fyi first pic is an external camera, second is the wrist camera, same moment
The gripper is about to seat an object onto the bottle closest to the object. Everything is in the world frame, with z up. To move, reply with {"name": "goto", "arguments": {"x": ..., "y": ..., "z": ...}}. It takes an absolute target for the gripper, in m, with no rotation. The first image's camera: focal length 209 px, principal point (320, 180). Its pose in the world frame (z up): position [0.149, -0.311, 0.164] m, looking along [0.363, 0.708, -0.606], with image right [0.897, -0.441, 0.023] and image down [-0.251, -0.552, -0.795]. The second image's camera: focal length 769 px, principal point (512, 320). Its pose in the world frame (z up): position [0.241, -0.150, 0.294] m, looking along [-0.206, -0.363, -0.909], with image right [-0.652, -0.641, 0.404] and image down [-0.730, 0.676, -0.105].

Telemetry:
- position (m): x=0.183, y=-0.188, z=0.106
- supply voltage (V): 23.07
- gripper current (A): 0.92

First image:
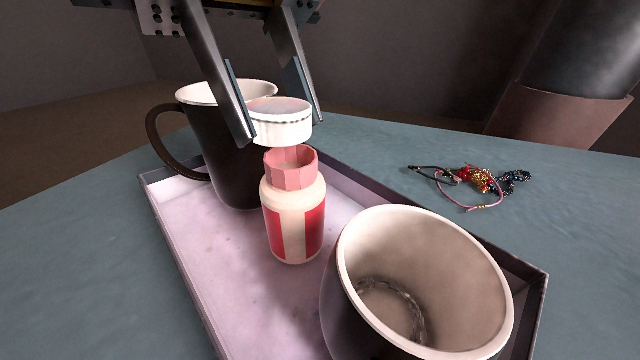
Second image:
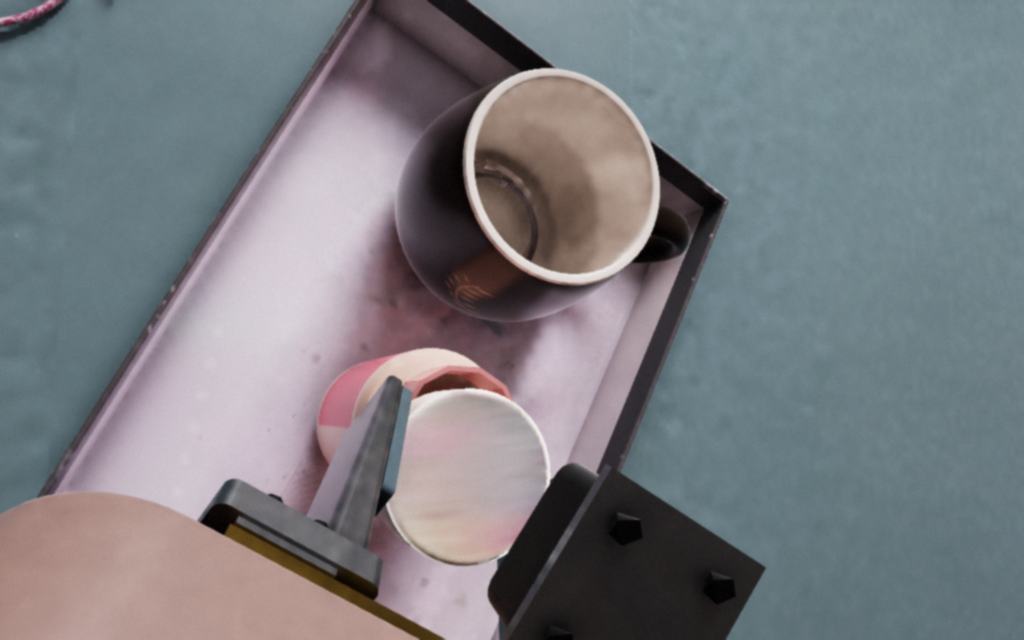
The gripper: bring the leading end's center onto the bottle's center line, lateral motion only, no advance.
{"name": "goto", "arguments": {"x": 0.185, "y": -0.200, "z": 0.106}}
